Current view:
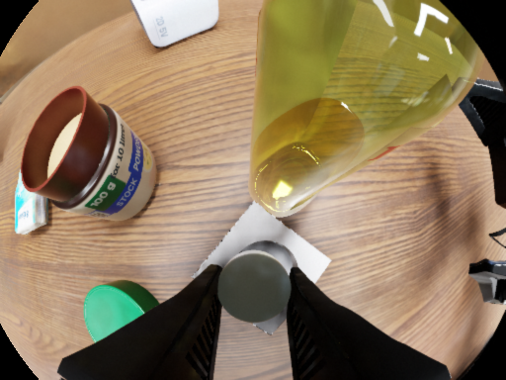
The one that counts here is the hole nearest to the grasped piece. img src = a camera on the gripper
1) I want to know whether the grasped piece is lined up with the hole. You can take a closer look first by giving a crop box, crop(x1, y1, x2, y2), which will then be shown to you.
crop(190, 190, 340, 340)
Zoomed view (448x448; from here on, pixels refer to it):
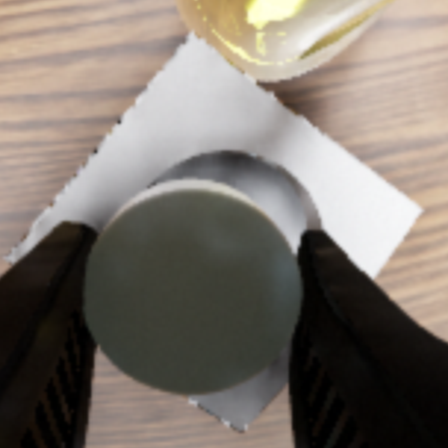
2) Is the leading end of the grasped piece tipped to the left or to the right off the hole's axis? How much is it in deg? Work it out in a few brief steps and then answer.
Leading end at [190, 270]
20 mm back along its center line: [192, 296]
If it were straight, that would be at [194, 297]
The difference has a component of 2.2 px to the left
At about 6.77 px/mm, that's 2.2 / 6.77 = 0.3 mm
Its back end leans asin(0.3 / 20) = 1° that way, so its leading end points to the right
Final answer: Right, 1 degree
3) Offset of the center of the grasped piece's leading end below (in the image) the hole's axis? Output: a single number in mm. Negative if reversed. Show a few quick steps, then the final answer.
Leading end at [190, 270], hole at [226, 249]
Gap along the axis ≈ 1.5 mm
Pushed straight in, it lands at [190, 268]
Its miss has a component of 18.9 px toward the bottom of the picture
Scale that way ≈ 5.18 px/mm
Offset = 18.9 / 5.18 = 3.6 mm
Final answer: 3.6
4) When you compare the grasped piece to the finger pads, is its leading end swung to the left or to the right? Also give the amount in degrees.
Left, 1 degree
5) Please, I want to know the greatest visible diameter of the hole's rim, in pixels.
200 px
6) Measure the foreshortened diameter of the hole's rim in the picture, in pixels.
190 px
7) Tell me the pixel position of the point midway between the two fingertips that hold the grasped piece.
[192, 257]
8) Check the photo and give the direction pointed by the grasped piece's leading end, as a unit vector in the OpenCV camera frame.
[0.00, 0.25, 0.97]
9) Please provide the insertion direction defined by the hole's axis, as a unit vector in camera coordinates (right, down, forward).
[-0.02, 0.25, 0.97]
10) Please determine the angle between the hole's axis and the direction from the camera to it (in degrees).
11 degrees
